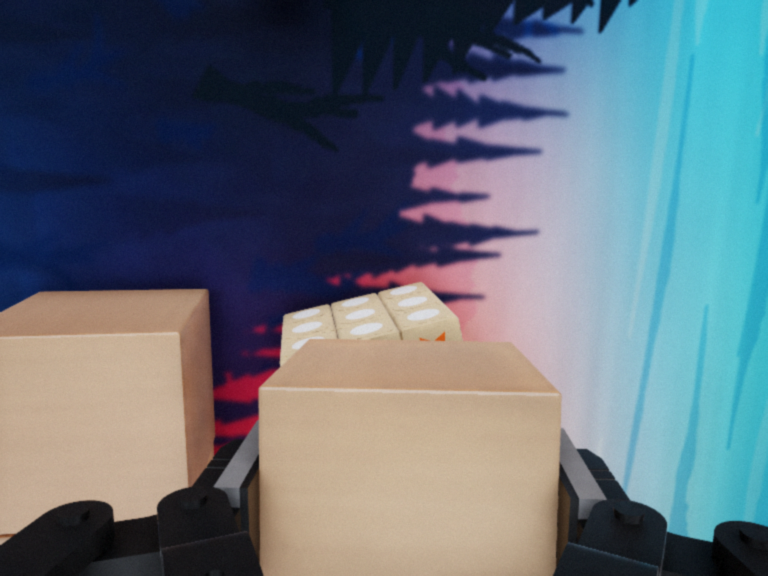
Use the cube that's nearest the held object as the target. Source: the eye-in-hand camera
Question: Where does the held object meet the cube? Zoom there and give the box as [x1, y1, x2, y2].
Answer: [220, 126, 670, 576]
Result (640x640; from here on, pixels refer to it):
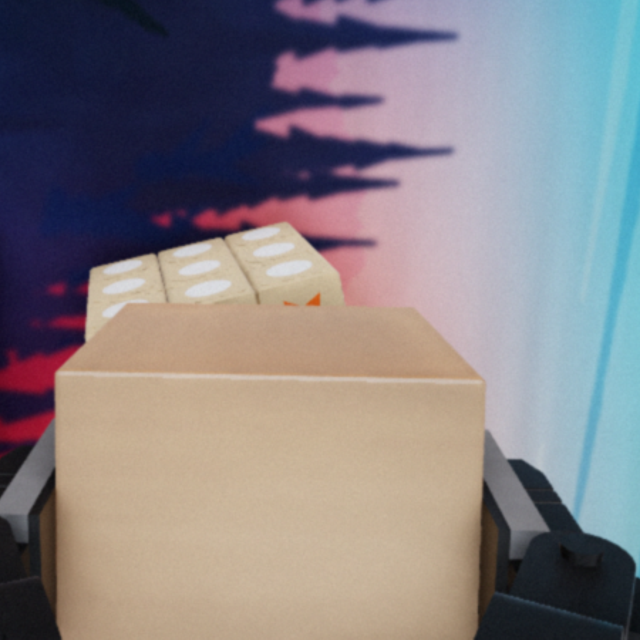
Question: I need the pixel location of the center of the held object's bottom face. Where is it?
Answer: [268, 446]
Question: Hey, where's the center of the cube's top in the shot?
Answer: [240, 421]
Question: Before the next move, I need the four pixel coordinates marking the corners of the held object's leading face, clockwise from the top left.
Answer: [125, 301], [416, 306], [409, 589], [125, 581]
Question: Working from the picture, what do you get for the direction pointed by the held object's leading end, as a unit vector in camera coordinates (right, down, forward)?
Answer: [0.05, -0.08, 1.00]
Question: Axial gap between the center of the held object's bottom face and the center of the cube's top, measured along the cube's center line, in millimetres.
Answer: 10.8 mm
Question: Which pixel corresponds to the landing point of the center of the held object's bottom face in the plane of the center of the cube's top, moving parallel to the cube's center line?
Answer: [259, 424]
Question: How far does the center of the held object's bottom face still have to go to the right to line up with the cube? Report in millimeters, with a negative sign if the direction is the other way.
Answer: -3.6
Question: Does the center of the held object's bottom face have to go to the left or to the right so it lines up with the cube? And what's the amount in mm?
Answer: 3.6 mm left
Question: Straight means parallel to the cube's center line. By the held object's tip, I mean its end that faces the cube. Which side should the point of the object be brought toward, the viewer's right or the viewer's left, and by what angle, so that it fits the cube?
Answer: The viewer's left, 7.5°
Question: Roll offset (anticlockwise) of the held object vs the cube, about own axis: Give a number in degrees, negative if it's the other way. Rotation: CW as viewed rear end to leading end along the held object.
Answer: -13.3
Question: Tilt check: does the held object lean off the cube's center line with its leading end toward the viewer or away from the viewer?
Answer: Away
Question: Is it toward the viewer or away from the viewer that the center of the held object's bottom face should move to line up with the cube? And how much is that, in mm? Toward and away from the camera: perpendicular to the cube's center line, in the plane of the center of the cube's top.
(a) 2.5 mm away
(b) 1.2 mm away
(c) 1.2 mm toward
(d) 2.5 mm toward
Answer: d
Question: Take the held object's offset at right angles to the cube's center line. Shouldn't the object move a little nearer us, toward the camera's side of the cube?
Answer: Yes
